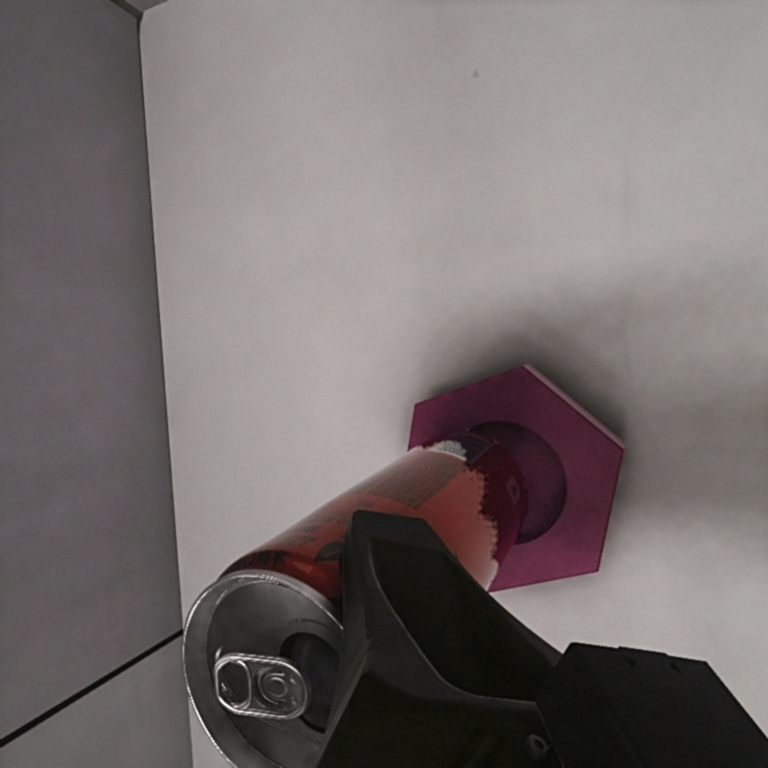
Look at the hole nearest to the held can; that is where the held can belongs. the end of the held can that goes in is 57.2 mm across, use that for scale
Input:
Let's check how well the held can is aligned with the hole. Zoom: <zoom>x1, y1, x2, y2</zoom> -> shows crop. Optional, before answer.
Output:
<zoom>200, 310, 630, 740</zoom>
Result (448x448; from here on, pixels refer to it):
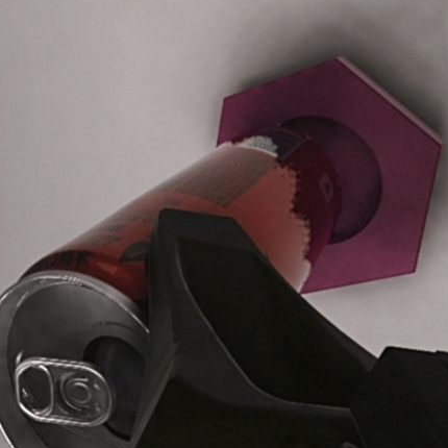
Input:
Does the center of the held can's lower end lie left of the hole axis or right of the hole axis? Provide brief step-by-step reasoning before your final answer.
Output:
Leading end at (280, 185), hole at (313, 180)
Gap along the axis ≈ 11.8 mm
Pushed straight in, it lands at (287, 178)
Its miss has a component of 26.4 px left
Scale that way ≈ 2.2 px/mm
Offset = 26.4 / 2.2 = 12.0 mm
=> Left
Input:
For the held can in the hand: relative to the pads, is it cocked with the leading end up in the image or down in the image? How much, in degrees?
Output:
Down, 2 degrees
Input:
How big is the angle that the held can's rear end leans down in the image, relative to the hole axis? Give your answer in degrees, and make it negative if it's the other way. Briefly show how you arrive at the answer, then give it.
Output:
Leading end at (280, 185)
50 mm back along its center line: (240, 226)
If it were straight, that would be at (244, 217)
The difference has a component of 9.9 px down in the image
At about 2.72 px/mm, that's 9.9 / 2.72 = 3.6 mm
Its rear end leans asin(3.6 / 50) = 4° that way, so its leading end points up in the image
=> 4
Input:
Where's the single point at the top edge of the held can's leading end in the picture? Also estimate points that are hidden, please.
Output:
(279, 125)
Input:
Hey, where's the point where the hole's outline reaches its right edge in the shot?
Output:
(382, 187)
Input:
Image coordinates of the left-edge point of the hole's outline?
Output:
(251, 174)
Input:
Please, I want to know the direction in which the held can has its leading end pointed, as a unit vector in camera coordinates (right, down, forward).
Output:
[0.43, -0.14, 0.89]
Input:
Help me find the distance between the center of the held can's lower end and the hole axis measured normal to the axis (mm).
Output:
12.0 mm
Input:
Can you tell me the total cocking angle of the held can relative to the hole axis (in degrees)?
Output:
5 degrees
